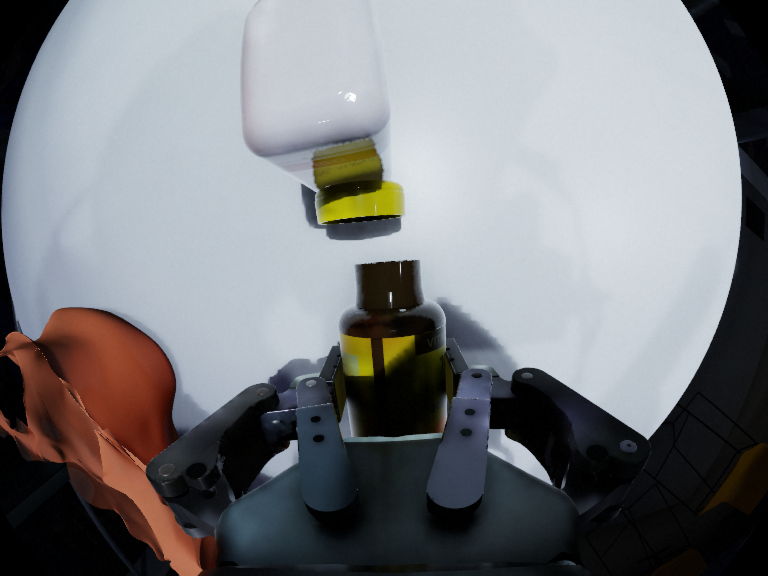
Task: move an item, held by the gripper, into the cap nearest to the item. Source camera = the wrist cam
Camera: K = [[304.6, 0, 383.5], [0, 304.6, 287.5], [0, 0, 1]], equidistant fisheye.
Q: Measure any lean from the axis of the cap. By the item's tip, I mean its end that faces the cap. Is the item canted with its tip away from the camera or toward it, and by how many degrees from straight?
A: Tip away from the camera, 4°
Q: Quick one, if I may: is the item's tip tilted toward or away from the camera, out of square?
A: Away
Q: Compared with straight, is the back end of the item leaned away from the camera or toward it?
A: Toward the camera
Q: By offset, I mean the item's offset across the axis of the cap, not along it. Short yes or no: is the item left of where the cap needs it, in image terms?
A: No
